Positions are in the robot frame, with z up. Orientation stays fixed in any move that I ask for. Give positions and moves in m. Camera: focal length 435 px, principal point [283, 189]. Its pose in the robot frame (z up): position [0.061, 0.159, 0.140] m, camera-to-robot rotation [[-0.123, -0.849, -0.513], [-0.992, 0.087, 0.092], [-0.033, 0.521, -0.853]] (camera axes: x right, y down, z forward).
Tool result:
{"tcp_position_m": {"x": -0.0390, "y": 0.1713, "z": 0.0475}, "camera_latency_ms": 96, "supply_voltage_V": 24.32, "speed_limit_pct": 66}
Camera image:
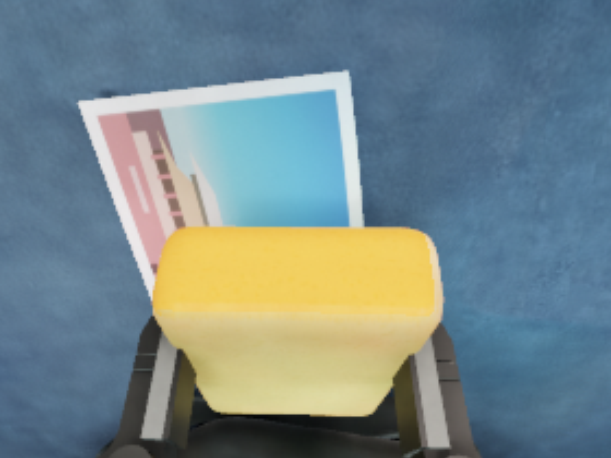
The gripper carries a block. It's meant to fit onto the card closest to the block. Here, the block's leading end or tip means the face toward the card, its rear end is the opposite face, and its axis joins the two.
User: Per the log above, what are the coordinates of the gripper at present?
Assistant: {"x": -0.0390, "y": 0.1713, "z": 0.0475}

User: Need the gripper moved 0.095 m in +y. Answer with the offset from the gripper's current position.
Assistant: {"x": 0.0000, "y": 0.0950, "z": 0.0000}

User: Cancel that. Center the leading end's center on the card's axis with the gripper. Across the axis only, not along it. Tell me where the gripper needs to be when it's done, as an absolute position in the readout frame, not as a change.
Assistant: {"x": -0.0359, "y": 0.1905, "z": 0.0475}
